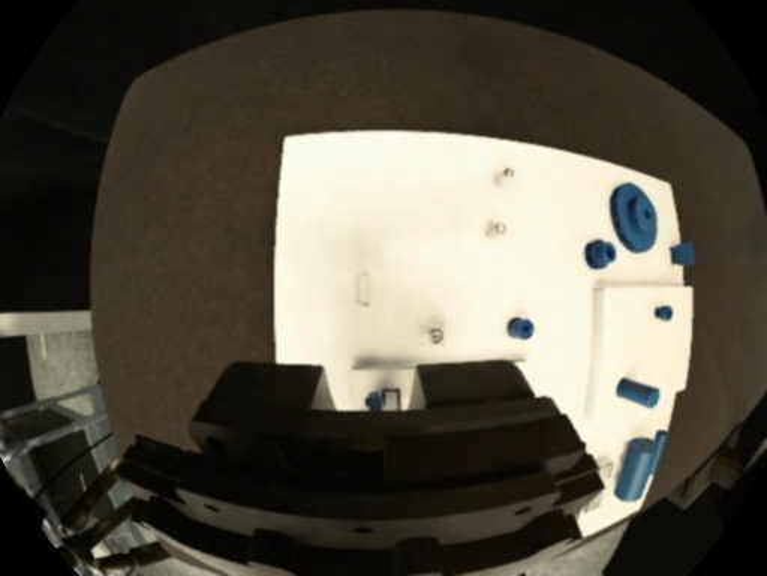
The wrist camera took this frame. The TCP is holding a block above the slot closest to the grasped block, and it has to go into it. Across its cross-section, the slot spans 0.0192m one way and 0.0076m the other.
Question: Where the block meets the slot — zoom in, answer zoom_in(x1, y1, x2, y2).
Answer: zoom_in(300, 310, 450, 460)
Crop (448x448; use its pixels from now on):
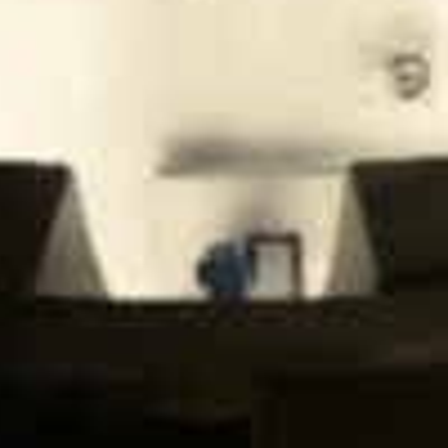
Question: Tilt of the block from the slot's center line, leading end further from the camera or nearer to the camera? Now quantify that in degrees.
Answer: Can't tell exactly from this view: probably between 16 degrees nearer and 17 degrees further. I'd look again from closer, or from another side.
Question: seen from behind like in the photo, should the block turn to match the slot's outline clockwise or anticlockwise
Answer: clockwise
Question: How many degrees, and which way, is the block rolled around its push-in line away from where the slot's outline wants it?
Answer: 9° counterclockwise.
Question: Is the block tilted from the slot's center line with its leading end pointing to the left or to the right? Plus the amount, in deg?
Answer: Unclear from this view: probably between 12 degrees left and 18 degrees right. I'd look again from closer, or from another side.
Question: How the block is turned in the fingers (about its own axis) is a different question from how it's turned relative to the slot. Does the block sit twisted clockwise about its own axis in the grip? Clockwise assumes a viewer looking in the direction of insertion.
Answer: No
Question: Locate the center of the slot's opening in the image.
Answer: (274, 285)
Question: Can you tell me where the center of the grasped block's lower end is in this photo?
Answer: (229, 283)
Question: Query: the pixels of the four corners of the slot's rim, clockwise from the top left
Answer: (255, 243), (292, 242), (292, 326), (256, 326)
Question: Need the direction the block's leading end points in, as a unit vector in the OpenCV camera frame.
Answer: [-0.03, -0.03, 1.00]
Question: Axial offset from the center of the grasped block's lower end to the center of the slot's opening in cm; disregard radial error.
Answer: Unclear from this far: probably 0.00 to 1.70 cm. A closer look would settle it.
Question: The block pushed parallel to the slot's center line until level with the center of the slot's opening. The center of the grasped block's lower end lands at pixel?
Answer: (229, 276)
